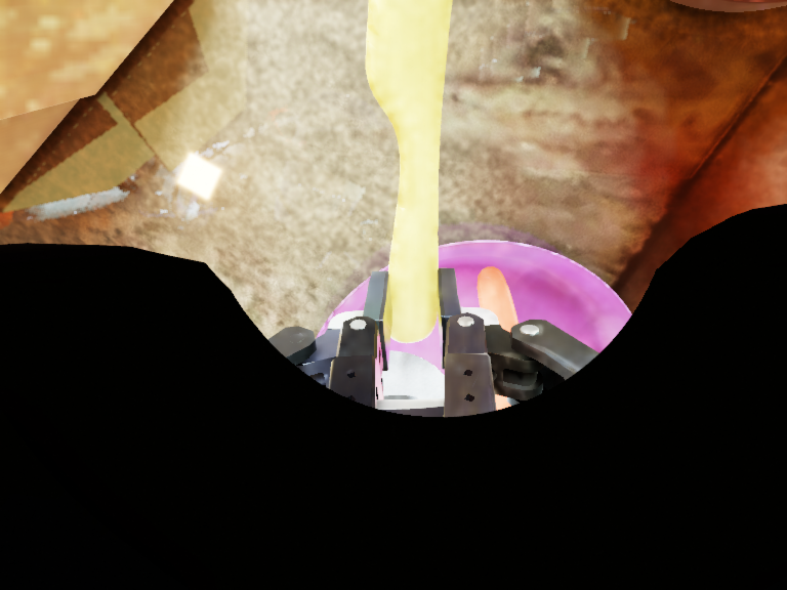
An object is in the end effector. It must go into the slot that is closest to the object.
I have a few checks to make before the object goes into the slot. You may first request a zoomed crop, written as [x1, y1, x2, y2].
[260, 190, 530, 460]
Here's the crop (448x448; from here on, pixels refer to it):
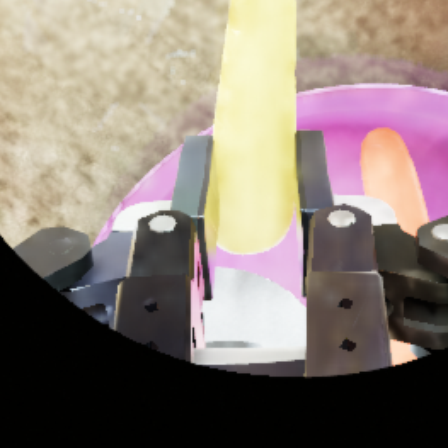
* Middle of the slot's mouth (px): (219, 351)
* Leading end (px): (248, 252)
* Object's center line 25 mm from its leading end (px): (249, 183)
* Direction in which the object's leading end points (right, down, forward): [0.02, 0.74, 0.67]
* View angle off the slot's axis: 32°
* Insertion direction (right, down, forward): [-0.05, 0.70, 0.71]
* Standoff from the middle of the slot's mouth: 18.6 mm
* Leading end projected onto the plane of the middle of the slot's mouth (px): (243, 294)
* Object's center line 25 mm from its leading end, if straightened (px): (256, 187)

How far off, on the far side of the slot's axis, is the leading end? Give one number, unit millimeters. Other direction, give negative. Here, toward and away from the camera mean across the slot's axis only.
19.5

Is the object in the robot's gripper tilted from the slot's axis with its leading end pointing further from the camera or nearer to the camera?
Nearer

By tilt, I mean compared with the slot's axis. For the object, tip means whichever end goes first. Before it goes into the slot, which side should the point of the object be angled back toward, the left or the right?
It should be angled back toward the left.

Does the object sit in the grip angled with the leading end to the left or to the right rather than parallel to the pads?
Left
